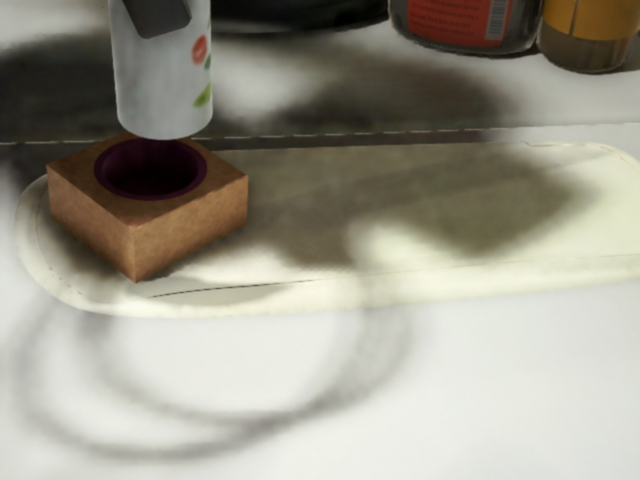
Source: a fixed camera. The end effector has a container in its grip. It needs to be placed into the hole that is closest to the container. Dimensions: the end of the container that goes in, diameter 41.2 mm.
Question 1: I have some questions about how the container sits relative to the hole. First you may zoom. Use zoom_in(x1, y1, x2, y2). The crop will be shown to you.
zoom_in(40, 10, 270, 240)
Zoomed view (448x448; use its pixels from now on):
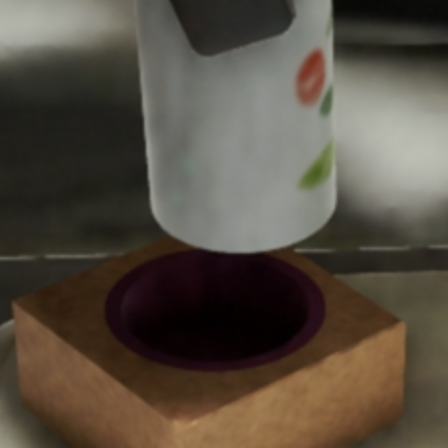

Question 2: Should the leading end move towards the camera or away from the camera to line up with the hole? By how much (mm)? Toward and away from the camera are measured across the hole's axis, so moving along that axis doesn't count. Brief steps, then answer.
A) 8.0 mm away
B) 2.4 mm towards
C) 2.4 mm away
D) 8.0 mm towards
Leading end at (244, 201), hole at (215, 307)
Gap along the axis ≈ 30.4 mm
Pushed straight in, it lands at (245, 312)
Its miss has a component of 5.8 px towards the camera
Scale that way ≈ 2.42 px/mm
Offset = 5.8 / 2.42 = 2.4 mm
=> C

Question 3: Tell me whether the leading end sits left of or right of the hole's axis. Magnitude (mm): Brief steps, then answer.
Leading end at (244, 201), hole at (215, 307)
Gap along the axis ≈ 30.4 mm
Pushed straight in, it lands at (245, 312)
Its miss has a component of 29.8 px right
Scale that way ≈ 4.33 px/mm
Offset = 29.8 / 4.33 = 6.9 mm
=> Right, 6.9 mm
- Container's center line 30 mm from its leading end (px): (238, 85)
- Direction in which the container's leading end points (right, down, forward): [-0.04, 0.77, 0.64]
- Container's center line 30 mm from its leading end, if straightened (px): (242, 82)
